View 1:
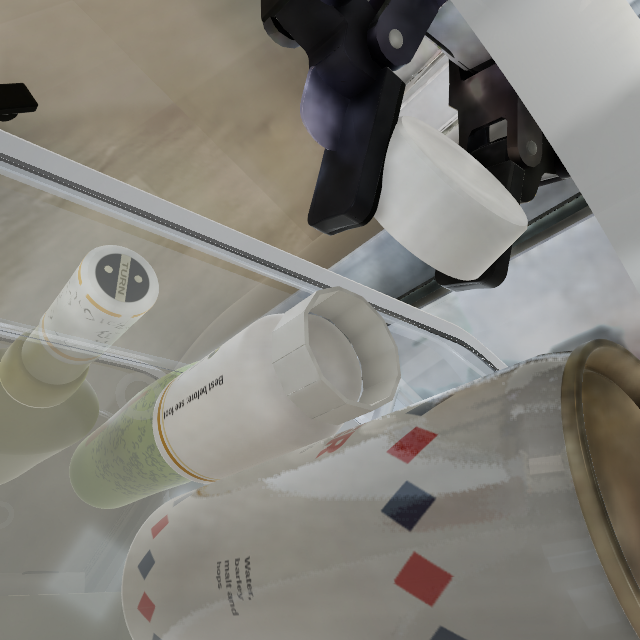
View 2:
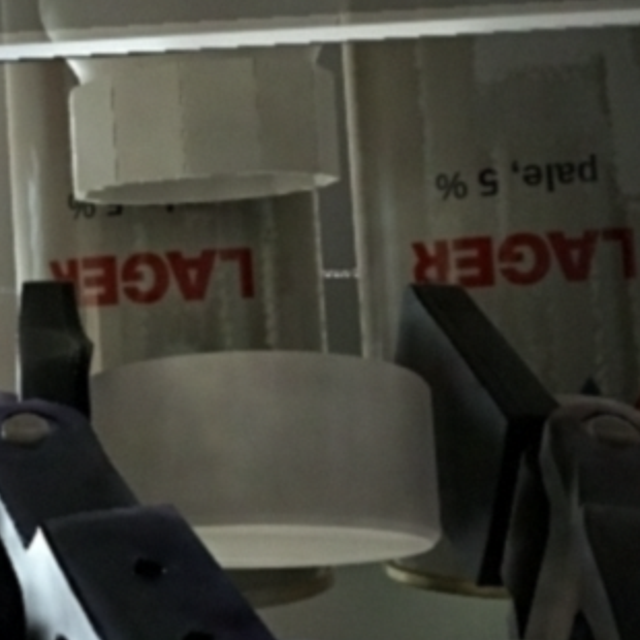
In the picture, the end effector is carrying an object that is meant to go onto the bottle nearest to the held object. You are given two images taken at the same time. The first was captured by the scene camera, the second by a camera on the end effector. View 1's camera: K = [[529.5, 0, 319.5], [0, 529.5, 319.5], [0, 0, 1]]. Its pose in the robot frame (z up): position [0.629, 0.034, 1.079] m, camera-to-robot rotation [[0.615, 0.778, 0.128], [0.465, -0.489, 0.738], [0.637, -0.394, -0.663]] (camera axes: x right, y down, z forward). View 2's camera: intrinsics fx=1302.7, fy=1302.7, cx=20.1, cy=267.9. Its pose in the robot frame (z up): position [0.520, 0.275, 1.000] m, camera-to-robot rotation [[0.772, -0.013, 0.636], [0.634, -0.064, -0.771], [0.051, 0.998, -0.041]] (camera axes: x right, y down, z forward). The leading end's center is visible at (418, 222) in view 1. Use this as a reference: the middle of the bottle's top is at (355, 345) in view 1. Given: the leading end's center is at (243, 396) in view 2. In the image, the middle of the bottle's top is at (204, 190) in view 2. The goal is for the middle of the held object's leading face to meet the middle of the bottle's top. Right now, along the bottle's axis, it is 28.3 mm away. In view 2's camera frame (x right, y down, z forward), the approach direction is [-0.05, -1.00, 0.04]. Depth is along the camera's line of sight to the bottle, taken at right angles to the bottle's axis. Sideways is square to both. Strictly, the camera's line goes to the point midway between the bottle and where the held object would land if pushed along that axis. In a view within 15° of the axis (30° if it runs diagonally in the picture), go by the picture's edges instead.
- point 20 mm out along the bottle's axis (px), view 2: (212, 328)
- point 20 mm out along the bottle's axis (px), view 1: (407, 318)
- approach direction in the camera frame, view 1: [-0.64, 0.39, 0.66]
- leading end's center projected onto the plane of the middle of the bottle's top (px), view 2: (230, 169)
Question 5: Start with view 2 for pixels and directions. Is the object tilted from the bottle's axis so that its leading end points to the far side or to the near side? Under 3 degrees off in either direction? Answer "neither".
far side
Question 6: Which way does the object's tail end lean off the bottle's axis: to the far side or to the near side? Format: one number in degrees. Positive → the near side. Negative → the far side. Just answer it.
16.9
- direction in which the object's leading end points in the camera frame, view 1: [-0.55, 0.64, 0.53]
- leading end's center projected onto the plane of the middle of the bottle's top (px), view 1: (349, 269)
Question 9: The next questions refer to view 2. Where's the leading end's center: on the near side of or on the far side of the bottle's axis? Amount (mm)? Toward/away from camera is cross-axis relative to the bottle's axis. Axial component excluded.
near side, 26.0 mm
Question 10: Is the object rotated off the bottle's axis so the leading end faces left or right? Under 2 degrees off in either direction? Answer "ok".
ok
